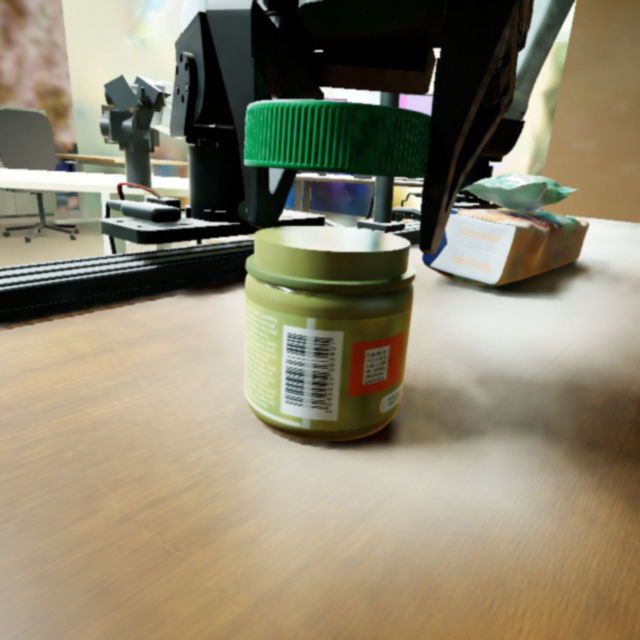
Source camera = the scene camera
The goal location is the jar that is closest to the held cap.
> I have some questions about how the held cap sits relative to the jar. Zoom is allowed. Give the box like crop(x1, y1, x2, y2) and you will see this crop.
crop(130, 0, 430, 300)
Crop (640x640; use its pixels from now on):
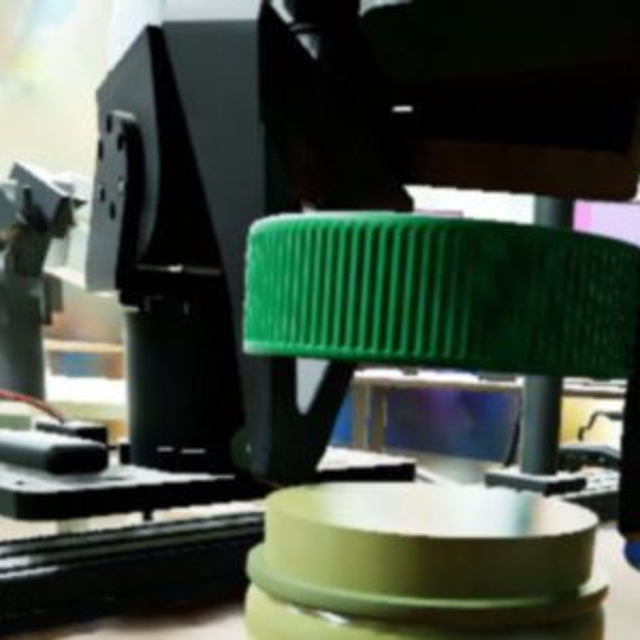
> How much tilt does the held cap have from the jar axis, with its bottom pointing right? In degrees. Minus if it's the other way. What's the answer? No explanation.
-1
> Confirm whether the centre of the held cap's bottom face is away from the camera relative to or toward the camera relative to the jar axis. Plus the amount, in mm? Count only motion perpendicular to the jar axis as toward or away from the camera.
Hard to tell from this view: probably between 8.0 mm toward and 2.0 mm away. I'd look again from closer, or from another side.
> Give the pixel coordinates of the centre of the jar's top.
(431, 505)
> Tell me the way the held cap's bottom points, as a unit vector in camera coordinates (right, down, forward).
[-0.07, 0.95, 0.31]
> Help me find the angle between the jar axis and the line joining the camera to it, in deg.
81°
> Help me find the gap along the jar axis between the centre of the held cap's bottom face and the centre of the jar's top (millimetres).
24.0 mm
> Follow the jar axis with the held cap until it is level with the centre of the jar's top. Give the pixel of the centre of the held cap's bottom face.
(431, 506)
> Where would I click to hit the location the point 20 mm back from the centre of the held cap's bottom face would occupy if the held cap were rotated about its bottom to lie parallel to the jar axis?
(448, 240)
